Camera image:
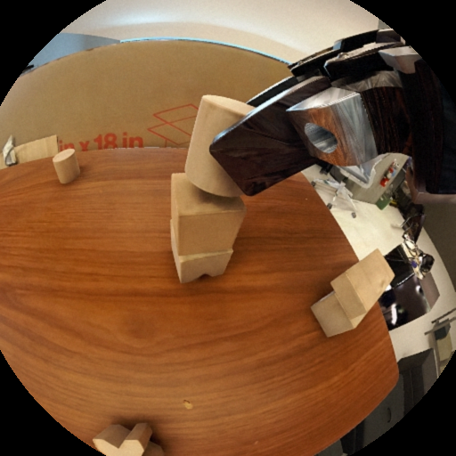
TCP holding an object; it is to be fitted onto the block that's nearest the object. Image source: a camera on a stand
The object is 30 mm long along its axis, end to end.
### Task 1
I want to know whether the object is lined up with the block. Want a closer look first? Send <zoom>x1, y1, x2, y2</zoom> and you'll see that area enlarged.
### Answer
<zoom>130, 70, 300, 240</zoom>
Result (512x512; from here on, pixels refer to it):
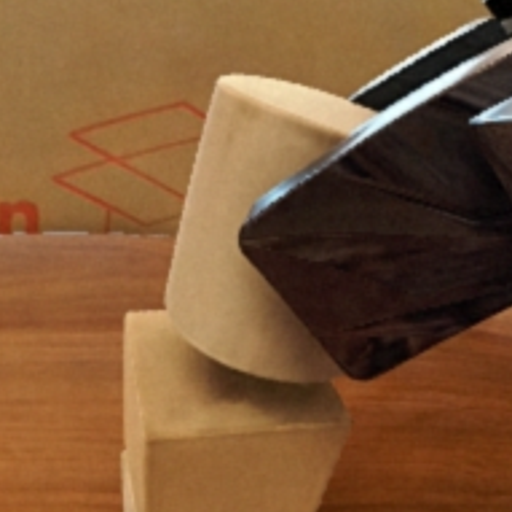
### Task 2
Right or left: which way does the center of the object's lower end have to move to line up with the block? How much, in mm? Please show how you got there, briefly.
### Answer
Leading end at (266,317), block at (231,360)
Gap along the axis ≈ 7.9 mm
Pushed straight on, it lands at (256,361)
Its miss has a component of 25.4 px right
Scale that way ≈ 6.77 px/mm
Offset = 25.4 / 6.77 = 3.8 mm
Answer: left, 3.8 mm
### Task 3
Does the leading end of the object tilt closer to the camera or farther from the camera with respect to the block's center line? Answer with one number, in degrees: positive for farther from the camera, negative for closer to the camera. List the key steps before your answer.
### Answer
If it were straight, the object would be seen about 58° from end-on
It's seen about 59° from end-on
Its back end leans 59 - 58 = 1° farther from the camera, so its leading end points closer to the camera
Answer: -1
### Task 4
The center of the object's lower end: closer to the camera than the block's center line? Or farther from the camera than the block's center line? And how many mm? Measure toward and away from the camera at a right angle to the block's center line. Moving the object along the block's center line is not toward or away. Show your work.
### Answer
Leading end at (266,317), block at (231,360)
Gap along the axis ≈ 7.9 mm
Pushed straight on, it lands at (256,361)
Its miss has a component of 3.1 px farther from the camera
Scale that way ≈ 4.09 px/mm
Offset = 3.1 / 4.09 = 0.8 mm
Answer: farther, 0.8 mm
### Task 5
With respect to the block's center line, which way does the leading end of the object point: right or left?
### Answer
left
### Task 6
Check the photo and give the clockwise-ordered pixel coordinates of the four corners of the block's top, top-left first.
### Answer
(123,309), (293,306), (357,422), (142,439)
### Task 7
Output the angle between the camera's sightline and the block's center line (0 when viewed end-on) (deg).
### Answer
53 degrees
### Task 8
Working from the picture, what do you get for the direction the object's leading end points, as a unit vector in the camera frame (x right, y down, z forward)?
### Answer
[-0.31, 0.63, 0.71]
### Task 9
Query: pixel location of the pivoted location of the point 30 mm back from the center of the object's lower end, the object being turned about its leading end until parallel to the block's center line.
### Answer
(317,105)
